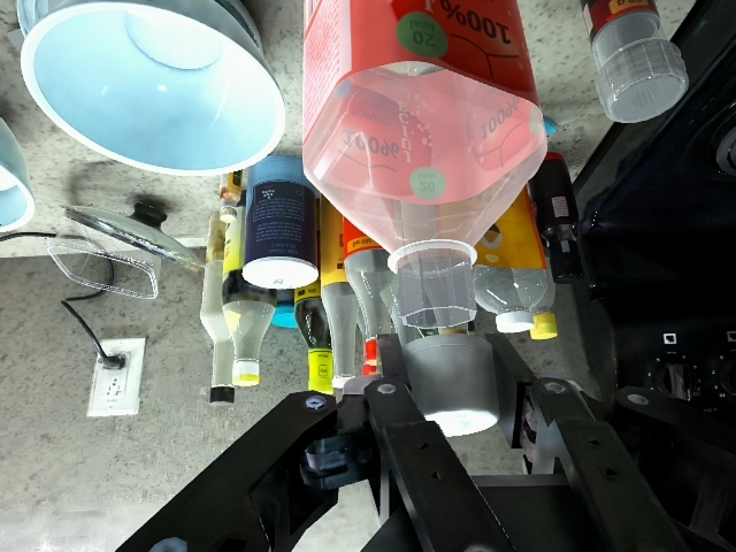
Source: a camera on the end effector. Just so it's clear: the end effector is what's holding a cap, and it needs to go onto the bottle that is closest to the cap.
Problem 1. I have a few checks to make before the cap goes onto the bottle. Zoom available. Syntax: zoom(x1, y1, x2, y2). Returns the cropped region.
zoom(340, 230, 560, 450)
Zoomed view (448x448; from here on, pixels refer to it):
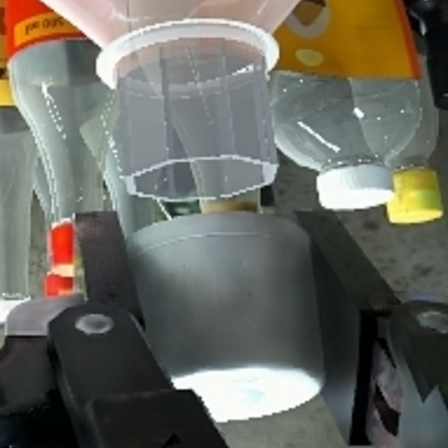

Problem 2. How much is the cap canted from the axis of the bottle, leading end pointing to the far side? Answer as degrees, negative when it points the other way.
11

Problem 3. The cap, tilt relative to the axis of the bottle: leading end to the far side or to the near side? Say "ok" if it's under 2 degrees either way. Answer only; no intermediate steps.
Far side

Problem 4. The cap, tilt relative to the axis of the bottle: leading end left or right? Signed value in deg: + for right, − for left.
-1
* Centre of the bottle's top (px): (200,180)
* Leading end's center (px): (209,253)
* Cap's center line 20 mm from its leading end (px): (225,373)
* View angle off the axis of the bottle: 74 degrees
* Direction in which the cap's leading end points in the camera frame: [-0.04, -0.83, 0.55]

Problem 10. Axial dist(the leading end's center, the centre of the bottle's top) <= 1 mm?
No
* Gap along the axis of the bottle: 13 mm
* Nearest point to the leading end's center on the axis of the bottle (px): (208,254)
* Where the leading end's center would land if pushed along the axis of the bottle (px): (201,179)
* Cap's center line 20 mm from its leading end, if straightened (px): (222,378)
